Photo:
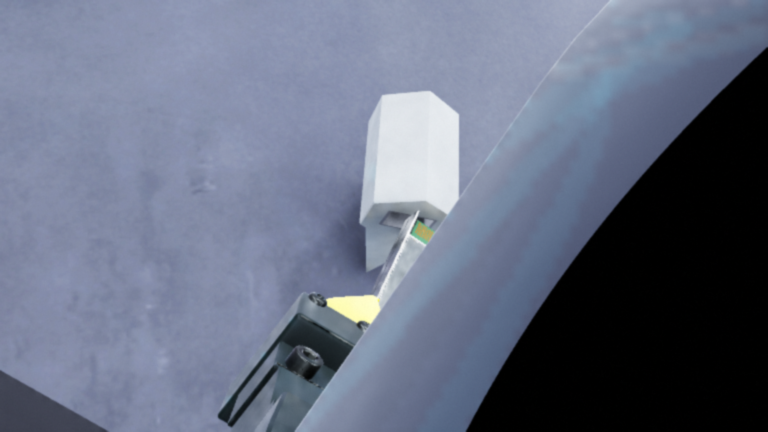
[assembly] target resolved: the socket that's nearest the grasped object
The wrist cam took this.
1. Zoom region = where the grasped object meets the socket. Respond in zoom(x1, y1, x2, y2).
zoom(340, 130, 530, 320)
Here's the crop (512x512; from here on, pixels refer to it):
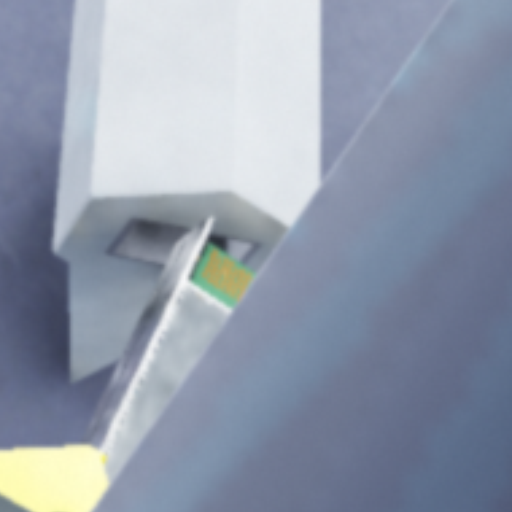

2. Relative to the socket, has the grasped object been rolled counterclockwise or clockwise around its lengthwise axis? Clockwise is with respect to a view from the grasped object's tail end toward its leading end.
Clockwise

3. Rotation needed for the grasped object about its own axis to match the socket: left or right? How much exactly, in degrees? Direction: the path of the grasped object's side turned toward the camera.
7° left

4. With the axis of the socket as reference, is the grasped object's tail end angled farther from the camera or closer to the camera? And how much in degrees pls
10° closer

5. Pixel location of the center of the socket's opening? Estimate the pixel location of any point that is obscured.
[183, 249]

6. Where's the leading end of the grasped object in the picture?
[241, 255]

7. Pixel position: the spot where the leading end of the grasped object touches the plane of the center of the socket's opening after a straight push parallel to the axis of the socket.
[242, 230]

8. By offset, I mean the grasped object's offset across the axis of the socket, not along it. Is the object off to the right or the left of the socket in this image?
The right

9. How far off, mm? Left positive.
-7 mm

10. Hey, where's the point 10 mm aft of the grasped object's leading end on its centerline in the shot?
[212, 322]

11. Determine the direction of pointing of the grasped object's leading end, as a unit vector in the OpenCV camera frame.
[0.38, -0.75, 0.55]

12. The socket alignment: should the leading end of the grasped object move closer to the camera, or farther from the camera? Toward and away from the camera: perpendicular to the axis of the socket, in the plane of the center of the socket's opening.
Farther

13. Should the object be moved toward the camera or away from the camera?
away from the camera

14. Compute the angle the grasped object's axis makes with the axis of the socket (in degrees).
21
